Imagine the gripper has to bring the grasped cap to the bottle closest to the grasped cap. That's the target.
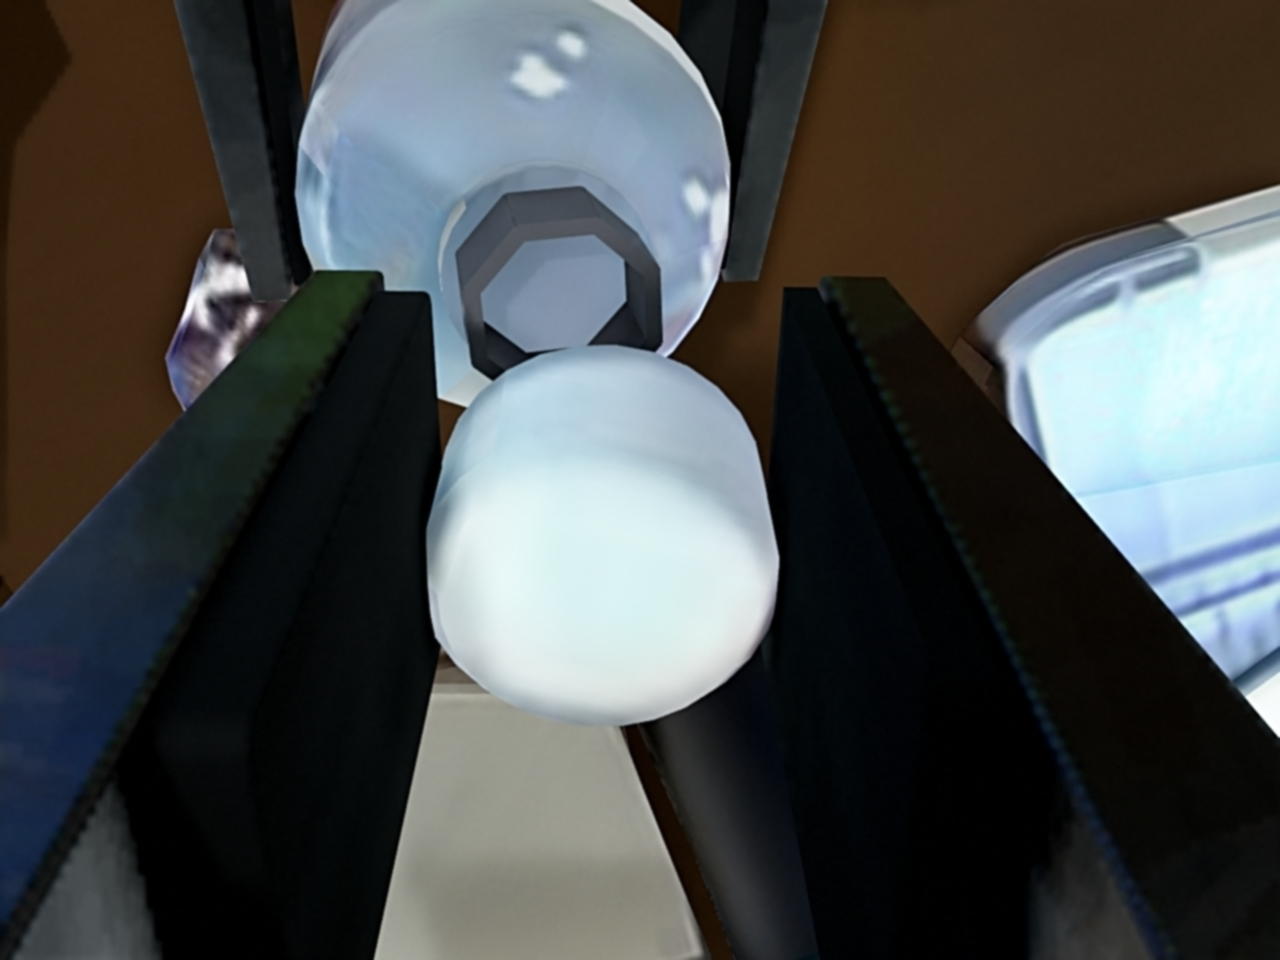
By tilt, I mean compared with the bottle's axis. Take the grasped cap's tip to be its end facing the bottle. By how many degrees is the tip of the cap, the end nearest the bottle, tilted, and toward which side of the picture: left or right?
10.7° to the right

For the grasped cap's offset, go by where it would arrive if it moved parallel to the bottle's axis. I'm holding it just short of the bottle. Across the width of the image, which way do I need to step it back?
To the right.

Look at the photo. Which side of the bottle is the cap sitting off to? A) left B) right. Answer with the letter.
A

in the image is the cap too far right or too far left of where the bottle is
too far left

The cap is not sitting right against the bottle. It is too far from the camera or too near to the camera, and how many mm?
Too far from the camera, by 4.4 mm.

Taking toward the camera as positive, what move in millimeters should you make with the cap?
4.4 mm

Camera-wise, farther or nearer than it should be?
Farther
